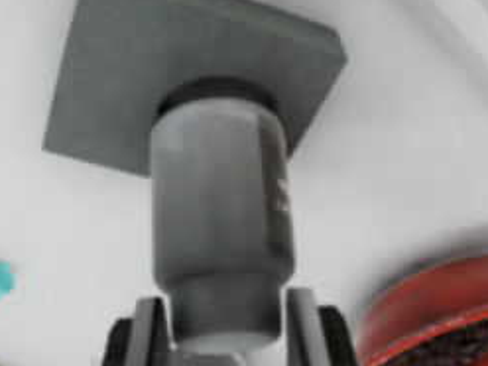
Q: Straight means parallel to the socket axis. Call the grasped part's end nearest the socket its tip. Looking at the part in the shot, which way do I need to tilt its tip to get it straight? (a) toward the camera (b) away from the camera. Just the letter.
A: b

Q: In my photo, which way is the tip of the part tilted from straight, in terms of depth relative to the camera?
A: Toward the camera

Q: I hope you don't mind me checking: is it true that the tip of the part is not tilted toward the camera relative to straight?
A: No

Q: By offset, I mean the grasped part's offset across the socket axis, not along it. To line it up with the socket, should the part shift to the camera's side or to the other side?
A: the other side

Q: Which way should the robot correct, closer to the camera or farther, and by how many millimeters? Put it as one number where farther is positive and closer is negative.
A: +3.3 mm
